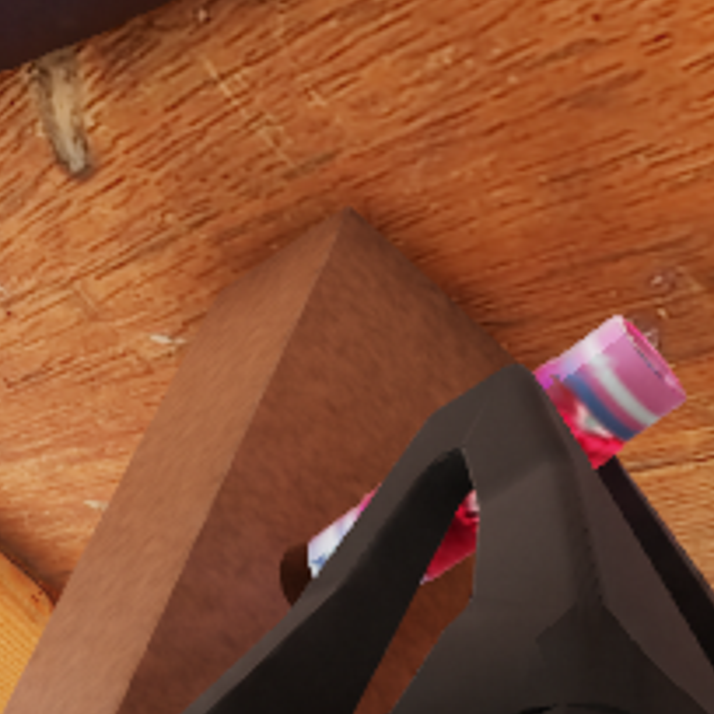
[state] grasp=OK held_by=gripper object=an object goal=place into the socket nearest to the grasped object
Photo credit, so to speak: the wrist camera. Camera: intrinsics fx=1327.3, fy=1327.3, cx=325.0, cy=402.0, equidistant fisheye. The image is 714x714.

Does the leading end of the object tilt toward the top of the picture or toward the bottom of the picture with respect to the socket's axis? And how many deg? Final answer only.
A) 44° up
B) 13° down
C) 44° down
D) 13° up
B
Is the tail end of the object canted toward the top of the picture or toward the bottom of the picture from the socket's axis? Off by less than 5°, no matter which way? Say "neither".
Up
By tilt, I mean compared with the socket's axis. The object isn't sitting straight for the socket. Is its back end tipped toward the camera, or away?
Away
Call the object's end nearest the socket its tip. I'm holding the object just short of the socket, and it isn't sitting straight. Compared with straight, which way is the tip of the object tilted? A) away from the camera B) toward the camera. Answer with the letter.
B
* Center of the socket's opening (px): (325, 589)
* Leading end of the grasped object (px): (340, 578)
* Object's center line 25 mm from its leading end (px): (488, 474)
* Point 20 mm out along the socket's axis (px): (430, 551)
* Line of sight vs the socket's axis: 42°
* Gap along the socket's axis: 4 mm
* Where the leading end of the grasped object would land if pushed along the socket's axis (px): (320, 585)
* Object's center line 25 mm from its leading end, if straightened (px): (479, 527)
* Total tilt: 21°
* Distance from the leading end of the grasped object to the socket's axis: 1 mm
